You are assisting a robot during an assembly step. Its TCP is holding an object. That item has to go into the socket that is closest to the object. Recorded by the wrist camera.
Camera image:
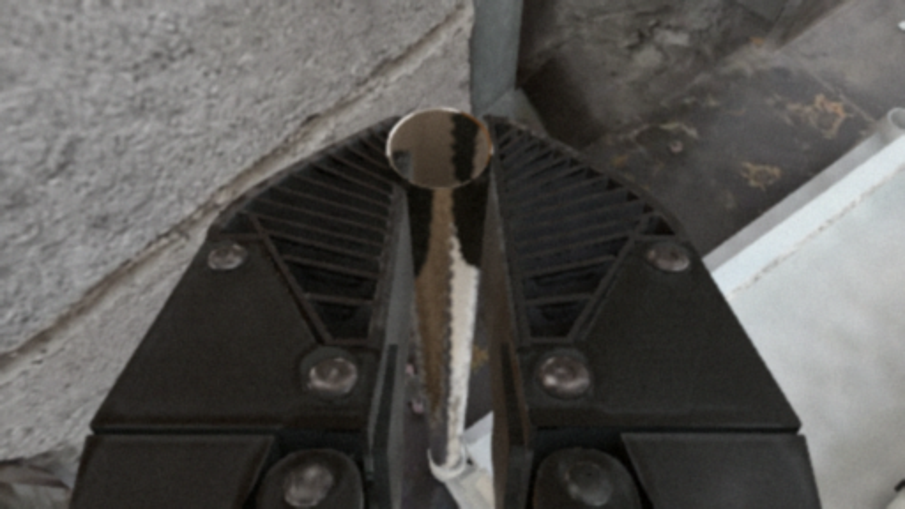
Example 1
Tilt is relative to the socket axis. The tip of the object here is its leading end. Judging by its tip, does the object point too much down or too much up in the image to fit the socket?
down
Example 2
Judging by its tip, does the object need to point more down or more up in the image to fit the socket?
up
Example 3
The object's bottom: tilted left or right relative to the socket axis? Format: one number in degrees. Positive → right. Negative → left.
0
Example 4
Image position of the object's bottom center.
(445, 452)
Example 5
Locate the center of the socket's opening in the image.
(448, 451)
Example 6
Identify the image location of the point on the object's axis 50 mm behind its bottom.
(444, 429)
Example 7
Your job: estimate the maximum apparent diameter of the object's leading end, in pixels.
33 px
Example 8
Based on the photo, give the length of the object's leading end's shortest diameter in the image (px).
31 px
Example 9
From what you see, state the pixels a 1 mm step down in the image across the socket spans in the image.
2.1
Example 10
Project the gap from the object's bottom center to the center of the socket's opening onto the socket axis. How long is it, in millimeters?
Hard to tell from nearly end-on: roughly 0 to 16 mm. A side view would help.
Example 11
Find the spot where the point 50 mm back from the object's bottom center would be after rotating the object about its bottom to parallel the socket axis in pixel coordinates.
(445, 436)
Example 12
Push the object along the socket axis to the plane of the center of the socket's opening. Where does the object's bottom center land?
(445, 452)
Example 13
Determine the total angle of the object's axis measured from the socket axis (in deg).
3°
